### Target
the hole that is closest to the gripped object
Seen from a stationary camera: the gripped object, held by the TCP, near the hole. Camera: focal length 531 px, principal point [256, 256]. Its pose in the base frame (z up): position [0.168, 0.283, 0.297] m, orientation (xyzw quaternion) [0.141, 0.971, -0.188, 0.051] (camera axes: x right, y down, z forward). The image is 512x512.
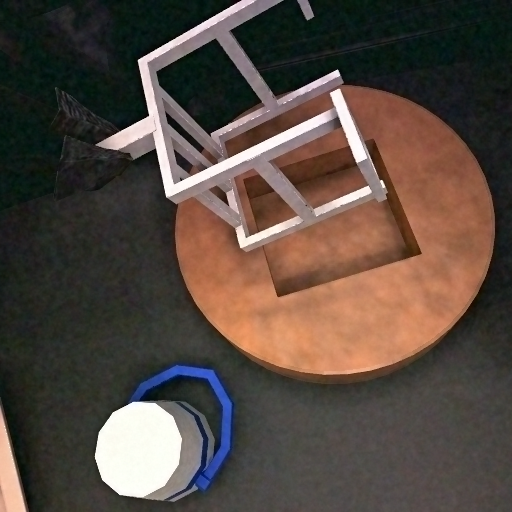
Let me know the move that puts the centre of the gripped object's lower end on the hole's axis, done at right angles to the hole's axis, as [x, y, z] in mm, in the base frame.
[-10.9, 15.8, 0.0]

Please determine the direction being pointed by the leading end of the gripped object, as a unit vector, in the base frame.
[-0.26, 0.01, -0.97]

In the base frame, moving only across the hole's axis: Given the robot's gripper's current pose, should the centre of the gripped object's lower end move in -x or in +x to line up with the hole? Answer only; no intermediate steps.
-x

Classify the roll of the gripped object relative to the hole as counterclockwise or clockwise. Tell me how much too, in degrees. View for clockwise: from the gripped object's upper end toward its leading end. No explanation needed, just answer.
0°

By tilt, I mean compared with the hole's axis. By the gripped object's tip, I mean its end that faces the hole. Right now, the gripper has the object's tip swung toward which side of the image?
Right

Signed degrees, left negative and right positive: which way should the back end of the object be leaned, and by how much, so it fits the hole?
+15°

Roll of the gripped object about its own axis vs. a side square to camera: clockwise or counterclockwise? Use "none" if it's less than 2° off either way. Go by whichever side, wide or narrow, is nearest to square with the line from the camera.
Clockwise

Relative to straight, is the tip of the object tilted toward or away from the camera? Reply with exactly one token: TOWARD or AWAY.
AWAY

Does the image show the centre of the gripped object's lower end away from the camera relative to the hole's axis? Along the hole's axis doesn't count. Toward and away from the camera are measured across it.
Yes

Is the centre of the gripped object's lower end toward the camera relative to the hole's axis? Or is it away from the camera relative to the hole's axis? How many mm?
Away, 13 mm
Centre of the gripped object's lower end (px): [294, 163]
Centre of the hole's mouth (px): [327, 214]
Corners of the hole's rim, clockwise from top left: [242, 179], [373, 138], [422, 254], [277, 297]
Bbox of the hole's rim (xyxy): [242, 138, 422, 297]
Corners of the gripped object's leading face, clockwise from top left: [215, 139], [341, 77], [388, 193], [245, 252]
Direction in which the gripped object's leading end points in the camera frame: [0.40, 0.28, 0.88]
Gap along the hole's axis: 34 mm
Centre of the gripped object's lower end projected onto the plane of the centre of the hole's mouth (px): [299, 195]
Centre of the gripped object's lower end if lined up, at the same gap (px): [325, 184]
